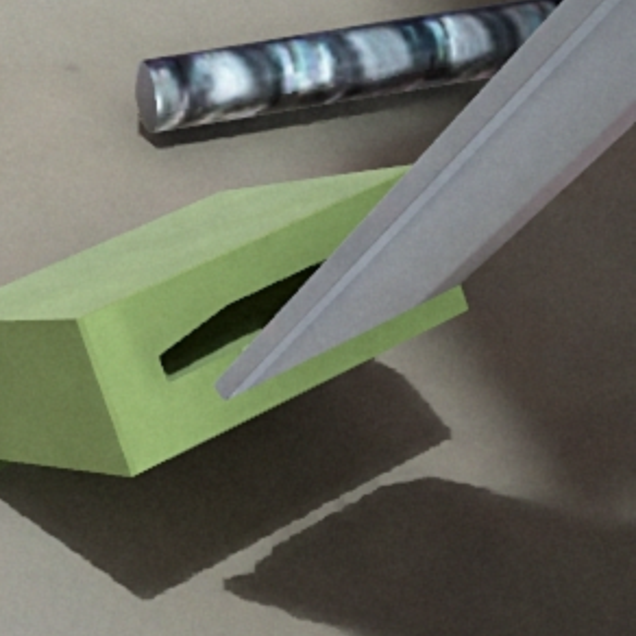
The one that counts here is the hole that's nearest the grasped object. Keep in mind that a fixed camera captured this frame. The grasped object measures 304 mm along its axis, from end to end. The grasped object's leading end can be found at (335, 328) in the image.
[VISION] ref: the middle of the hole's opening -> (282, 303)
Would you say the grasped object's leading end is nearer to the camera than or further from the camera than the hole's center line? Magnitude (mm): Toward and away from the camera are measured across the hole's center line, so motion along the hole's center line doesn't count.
nearer, 2 mm
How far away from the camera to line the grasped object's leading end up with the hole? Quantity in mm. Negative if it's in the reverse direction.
2
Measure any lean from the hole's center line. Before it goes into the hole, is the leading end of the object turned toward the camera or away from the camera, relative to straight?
away
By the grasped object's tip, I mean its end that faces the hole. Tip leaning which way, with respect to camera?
Away from the camera.
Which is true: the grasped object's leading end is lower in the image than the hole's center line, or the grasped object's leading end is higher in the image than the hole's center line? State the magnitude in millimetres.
lower, 3 mm
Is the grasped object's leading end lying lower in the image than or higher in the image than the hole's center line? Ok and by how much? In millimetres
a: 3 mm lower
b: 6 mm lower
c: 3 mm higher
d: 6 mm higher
a
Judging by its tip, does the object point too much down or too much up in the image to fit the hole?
down
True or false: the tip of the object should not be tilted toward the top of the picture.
False
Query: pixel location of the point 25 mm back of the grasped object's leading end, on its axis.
(460, 203)
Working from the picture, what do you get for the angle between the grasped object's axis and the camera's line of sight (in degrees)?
37 degrees
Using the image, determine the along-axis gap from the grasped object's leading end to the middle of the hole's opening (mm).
10 mm
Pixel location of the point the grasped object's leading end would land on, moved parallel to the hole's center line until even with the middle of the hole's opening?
(271, 329)
